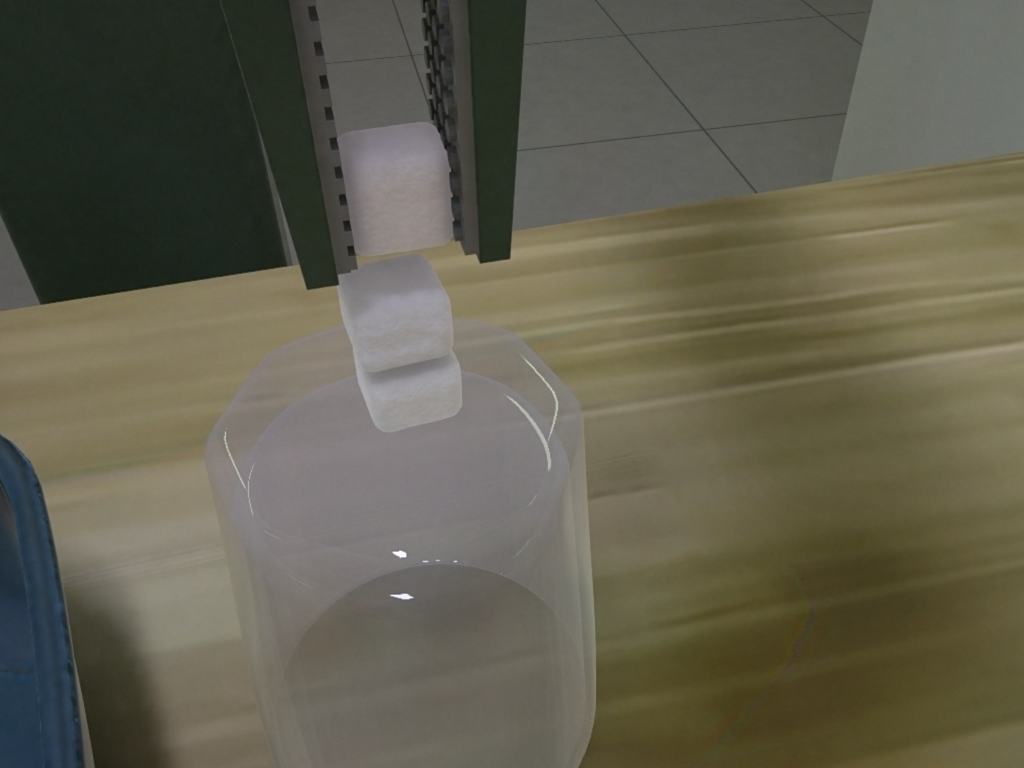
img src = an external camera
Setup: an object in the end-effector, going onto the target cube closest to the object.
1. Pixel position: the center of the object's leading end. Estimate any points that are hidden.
x=400, y=235
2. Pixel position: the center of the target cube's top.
x=391, y=280
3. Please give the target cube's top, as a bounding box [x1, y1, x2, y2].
[336, 246, 448, 316]
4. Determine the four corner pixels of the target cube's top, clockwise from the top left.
x=336, y=264, x=423, y=246, x=448, y=296, x=355, y=316
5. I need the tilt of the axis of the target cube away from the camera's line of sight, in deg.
55°
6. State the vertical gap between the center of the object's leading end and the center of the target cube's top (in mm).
7.5 mm
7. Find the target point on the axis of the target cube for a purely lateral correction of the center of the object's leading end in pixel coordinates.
x=386, y=240
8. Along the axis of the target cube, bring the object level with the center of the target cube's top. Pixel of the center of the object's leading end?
x=404, y=275
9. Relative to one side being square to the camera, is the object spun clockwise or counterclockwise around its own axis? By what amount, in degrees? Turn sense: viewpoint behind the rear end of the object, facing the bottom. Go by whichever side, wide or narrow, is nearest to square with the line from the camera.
counterclockwise, 6°
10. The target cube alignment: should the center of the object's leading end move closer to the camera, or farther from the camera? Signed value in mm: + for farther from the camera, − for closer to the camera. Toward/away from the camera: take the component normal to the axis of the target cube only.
-0.8
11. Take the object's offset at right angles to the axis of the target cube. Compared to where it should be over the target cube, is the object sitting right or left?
right
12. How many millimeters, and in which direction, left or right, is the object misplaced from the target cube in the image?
2.2 mm, right
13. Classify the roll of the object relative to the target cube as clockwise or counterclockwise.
clockwise
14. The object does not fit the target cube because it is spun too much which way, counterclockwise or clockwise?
clockwise
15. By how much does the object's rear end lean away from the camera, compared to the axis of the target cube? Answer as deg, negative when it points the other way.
-1
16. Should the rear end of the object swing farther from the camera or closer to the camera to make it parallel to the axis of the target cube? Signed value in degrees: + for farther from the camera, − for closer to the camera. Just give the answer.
1
